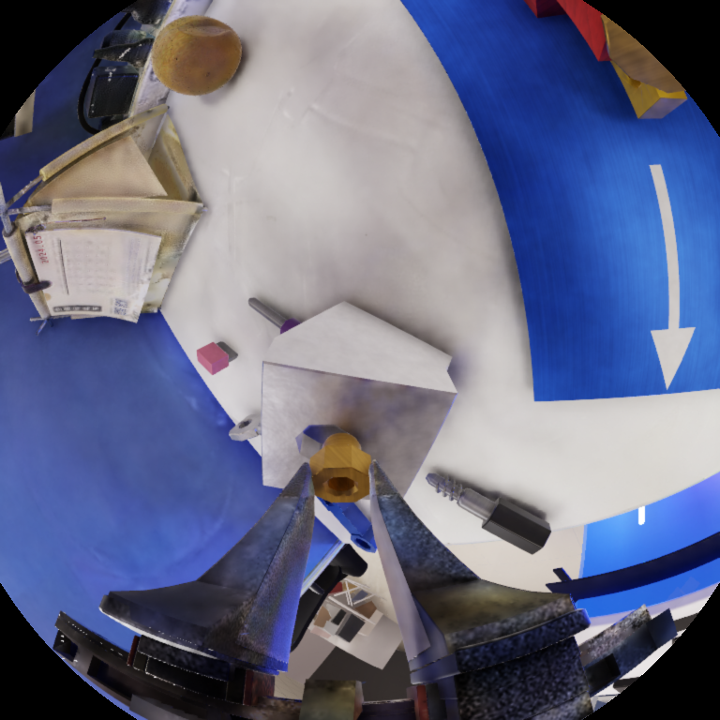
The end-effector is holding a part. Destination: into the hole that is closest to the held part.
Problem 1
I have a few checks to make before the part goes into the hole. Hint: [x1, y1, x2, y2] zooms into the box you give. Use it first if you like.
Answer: [260, 350, 430, 520]
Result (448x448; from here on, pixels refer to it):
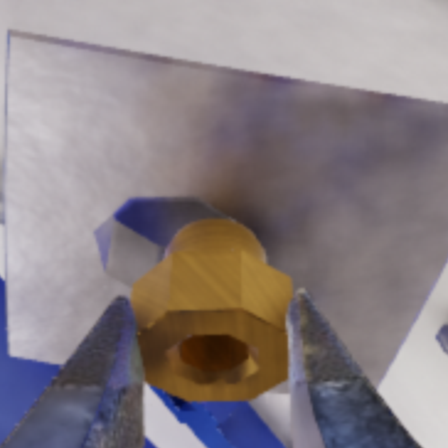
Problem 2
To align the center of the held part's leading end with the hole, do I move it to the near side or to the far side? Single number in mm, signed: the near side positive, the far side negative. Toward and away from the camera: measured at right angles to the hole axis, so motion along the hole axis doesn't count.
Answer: -2.1
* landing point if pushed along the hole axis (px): (215, 245)
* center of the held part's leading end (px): (215, 247)
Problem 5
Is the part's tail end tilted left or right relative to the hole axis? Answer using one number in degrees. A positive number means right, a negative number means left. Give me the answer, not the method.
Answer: 0
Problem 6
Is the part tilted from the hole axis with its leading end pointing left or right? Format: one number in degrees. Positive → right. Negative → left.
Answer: 0
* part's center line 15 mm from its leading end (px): (213, 321)
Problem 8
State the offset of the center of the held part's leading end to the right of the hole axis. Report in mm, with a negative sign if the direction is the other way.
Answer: 6.8
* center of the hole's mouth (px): (172, 251)
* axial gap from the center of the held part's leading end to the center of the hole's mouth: 0.4 mm
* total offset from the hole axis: 7.1 mm
